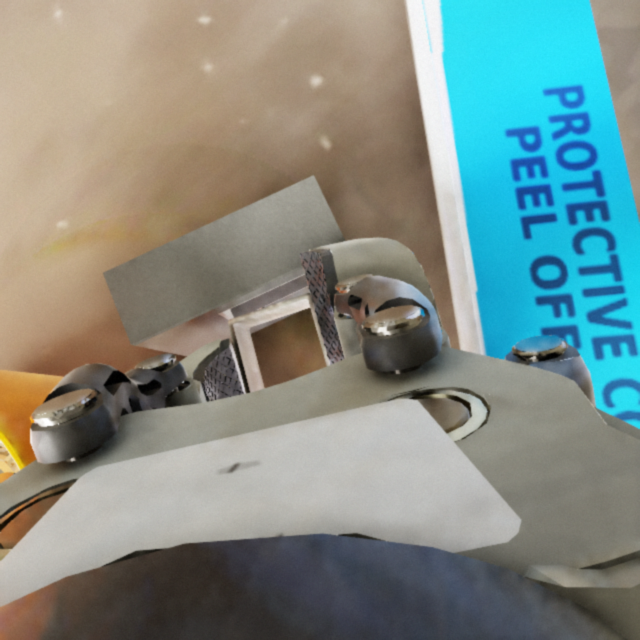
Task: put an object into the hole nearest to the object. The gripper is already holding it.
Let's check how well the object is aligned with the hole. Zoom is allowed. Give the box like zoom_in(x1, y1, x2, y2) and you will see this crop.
zoom_in(160, 240, 340, 420)
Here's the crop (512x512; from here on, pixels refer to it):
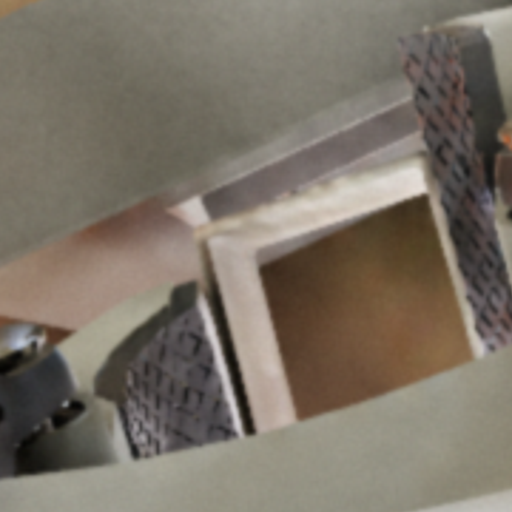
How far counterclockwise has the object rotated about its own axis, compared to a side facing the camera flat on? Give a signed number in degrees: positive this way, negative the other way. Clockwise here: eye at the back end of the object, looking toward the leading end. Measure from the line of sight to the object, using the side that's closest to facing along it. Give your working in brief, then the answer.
Across its leading end, its midline runs from (215, 235) to (443, 158)
Square to the camera, that would run from (208, 231) to (446, 164)
So it's rolled about 14° counterclockwise
Final answer: 14
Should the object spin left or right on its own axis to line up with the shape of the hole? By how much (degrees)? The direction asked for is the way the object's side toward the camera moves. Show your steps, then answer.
Across its leading end, its midline runs from (215, 235) to (443, 158)
Matched to the hole, that would run from (210, 233) to (445, 161)
So it's rolled about 8° left
Final answer: right, 8 degrees
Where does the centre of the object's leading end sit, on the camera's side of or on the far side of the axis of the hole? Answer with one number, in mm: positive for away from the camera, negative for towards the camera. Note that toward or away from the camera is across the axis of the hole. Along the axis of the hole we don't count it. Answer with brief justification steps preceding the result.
Leading end at (328, 197), hole at (313, 163)
Gap along the axis ≈ 4.0 mm
Pushed straight in, it lands at (312, 163)
Its miss has a component of 0.4 px towards the camera
Scale that way ≈ 2.26 px/mm
Offset = 0.4 / 2.26 = 0.2 mm
Final answer: -0.2
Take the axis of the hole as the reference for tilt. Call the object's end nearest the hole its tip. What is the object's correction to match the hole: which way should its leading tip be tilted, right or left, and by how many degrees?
Left, 8 degrees
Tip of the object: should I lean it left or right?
Left.
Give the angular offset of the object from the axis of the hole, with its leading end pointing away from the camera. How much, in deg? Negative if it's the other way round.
0
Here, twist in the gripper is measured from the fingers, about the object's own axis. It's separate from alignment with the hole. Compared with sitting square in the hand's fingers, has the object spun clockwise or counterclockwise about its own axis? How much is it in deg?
counterclockwise, 10 degrees
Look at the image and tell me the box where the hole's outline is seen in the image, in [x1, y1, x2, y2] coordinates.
[177, 92, 436, 227]
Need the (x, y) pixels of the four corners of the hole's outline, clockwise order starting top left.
(177, 206), (424, 92), (436, 123), (212, 227)
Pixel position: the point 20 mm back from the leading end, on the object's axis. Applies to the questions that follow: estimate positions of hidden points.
(381, 385)
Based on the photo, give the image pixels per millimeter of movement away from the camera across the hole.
2.3
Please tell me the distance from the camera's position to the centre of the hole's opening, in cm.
15.1 cm
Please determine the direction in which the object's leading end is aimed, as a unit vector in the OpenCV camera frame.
[-0.28, -0.94, 0.17]
